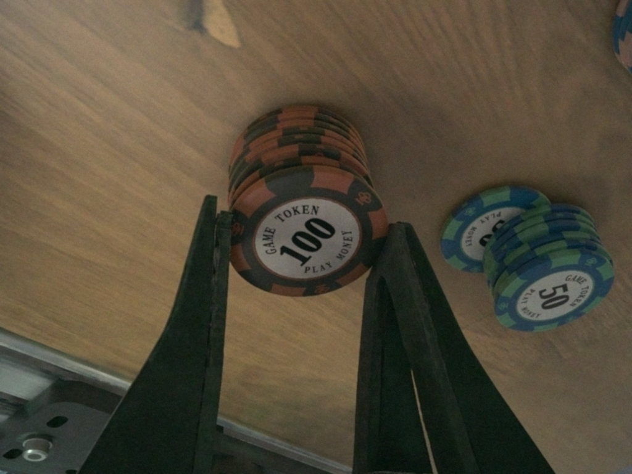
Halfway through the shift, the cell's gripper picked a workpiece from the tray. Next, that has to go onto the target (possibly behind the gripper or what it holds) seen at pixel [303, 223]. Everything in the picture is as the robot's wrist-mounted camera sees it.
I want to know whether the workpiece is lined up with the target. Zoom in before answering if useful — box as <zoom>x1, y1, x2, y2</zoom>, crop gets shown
<zoom>160, 70, 460, 370</zoom>
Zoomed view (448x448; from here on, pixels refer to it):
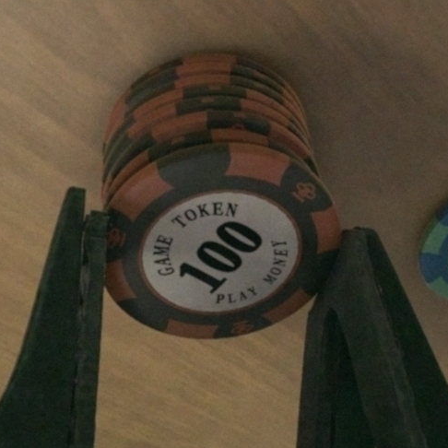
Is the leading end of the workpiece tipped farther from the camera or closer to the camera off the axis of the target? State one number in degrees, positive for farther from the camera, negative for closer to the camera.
+4
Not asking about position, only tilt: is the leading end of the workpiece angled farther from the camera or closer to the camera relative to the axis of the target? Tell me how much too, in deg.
farther, 4°
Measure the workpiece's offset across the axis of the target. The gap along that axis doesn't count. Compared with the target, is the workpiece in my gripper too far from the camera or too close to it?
It's too close to the camera.
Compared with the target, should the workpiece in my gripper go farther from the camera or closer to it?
It should go farther from the camera.
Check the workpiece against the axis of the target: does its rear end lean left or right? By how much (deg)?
right, 1°
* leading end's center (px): [218, 243]
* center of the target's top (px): [214, 230]
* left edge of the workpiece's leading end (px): [98, 262]
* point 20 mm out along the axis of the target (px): [226, 314]
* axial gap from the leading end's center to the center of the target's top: 10.0 mm
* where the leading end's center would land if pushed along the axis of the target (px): [212, 203]
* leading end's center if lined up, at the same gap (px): [220, 270]
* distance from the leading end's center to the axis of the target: 6.4 mm
